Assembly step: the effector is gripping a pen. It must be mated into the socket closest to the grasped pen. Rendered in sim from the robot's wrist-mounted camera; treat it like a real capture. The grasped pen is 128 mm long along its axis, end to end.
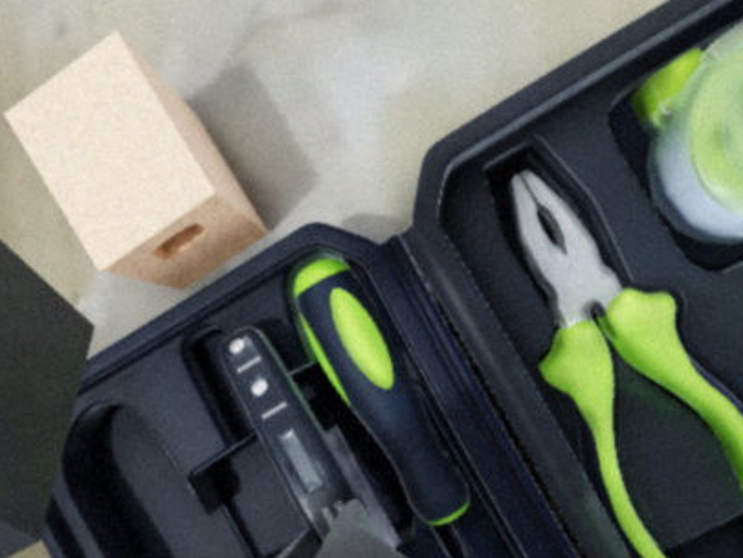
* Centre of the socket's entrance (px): (180, 241)
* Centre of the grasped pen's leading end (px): (236, 334)
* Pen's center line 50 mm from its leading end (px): (313, 473)
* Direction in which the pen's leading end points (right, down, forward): [-0.50, -0.85, 0.16]
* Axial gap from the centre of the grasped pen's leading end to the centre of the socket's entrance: 32.9 mm
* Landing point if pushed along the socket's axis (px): (182, 245)

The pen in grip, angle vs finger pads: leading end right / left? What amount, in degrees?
Left, 4 deg

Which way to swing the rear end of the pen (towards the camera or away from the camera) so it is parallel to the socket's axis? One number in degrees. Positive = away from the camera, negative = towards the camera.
8

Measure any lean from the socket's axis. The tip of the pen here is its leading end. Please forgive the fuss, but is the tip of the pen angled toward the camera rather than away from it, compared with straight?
No

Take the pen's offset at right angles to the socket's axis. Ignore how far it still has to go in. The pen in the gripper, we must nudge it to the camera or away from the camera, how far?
To the camera, 3.7 mm.

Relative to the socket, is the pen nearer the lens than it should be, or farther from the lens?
Farther

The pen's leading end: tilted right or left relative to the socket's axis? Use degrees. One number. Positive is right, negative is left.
2

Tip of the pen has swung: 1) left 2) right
2
